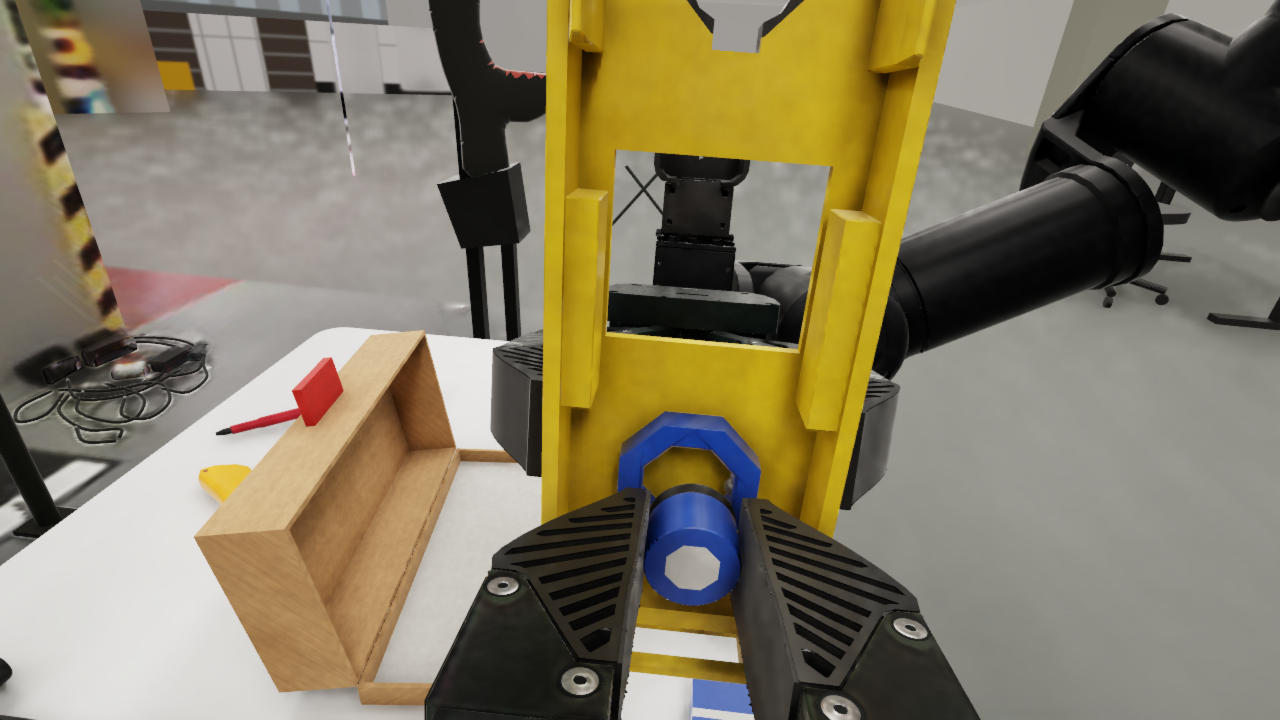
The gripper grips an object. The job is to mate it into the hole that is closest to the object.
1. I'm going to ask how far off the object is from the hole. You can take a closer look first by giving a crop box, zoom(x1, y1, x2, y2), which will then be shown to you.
zoom(610, 430, 830, 650)
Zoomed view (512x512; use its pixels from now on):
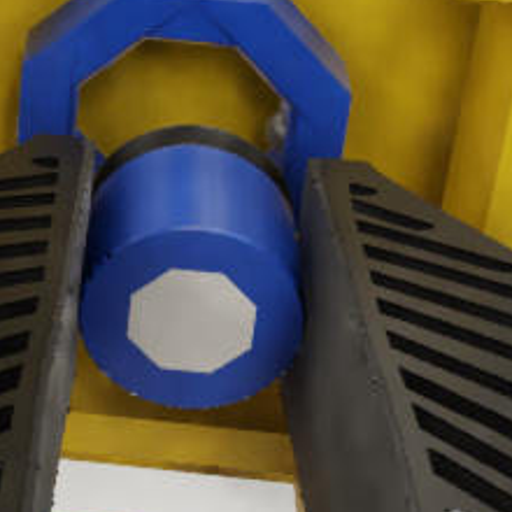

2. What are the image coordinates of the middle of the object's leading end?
x=188, y=198

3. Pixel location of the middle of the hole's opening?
x=178, y=139

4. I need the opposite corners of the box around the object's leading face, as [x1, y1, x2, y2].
[93, 117, 285, 277]

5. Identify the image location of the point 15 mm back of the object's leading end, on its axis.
x=190, y=290

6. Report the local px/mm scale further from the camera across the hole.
7.7

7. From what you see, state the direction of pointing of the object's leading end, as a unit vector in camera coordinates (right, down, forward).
[0.06, -0.37, 0.93]

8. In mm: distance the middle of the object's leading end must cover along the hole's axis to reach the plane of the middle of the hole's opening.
4.4 mm

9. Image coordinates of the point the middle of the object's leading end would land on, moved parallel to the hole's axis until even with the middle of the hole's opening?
x=188, y=175

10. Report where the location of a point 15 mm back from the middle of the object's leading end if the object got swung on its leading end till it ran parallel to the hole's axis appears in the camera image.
x=190, y=290

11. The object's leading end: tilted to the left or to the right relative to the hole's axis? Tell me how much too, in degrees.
0.0°

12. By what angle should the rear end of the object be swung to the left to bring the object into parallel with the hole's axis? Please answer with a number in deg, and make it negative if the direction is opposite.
0.0

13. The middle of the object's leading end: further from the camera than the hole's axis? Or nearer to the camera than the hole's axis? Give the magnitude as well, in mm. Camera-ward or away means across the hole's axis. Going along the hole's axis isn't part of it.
further, 4.7 mm

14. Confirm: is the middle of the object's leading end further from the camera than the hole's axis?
yes

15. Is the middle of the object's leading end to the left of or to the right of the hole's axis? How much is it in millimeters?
right, 1.0 mm

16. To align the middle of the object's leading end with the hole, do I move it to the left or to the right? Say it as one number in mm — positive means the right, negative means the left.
-1.0
